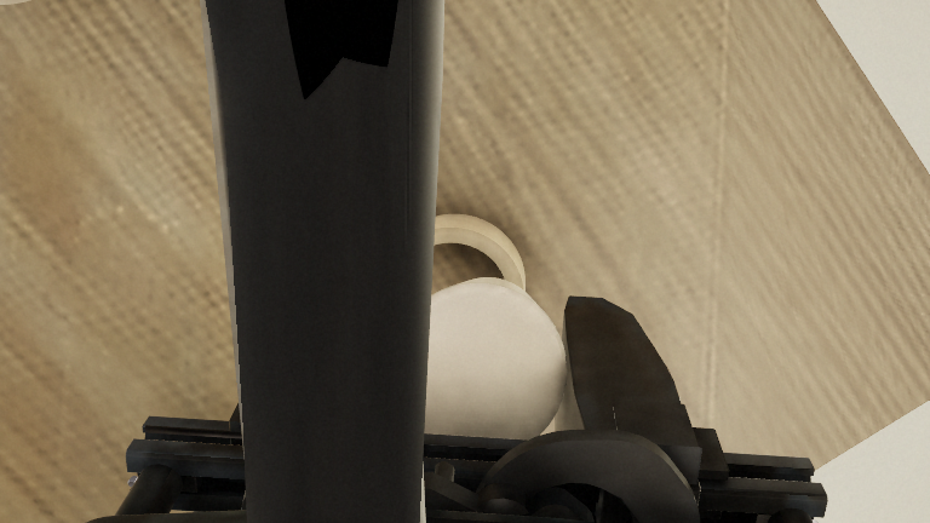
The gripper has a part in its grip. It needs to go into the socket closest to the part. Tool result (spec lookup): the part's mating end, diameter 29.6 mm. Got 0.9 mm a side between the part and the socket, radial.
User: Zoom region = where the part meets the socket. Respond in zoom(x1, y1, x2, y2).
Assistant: zoom(240, 33, 730, 523)
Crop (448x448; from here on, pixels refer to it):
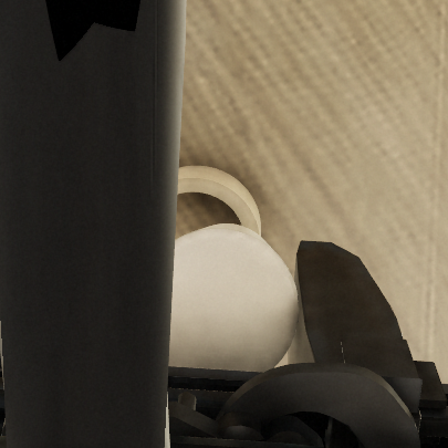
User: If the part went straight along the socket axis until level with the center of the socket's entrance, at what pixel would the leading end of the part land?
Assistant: (229, 250)
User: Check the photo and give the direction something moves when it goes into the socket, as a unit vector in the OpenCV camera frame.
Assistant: [0.07, -0.29, 0.95]
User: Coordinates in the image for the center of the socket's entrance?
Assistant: (193, 242)
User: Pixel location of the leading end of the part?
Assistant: (226, 274)
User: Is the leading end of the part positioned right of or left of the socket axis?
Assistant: right
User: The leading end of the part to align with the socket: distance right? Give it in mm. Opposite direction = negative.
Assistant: -11.3
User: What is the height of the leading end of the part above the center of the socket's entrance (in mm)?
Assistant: 20.6 mm
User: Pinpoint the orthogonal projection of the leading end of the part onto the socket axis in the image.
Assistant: (187, 266)
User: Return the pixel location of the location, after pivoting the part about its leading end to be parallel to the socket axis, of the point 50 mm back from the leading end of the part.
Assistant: (216, 354)
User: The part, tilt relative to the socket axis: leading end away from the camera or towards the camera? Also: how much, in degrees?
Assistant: away, 17°
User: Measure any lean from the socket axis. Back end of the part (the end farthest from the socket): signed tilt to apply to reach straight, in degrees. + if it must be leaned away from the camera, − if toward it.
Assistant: 17°
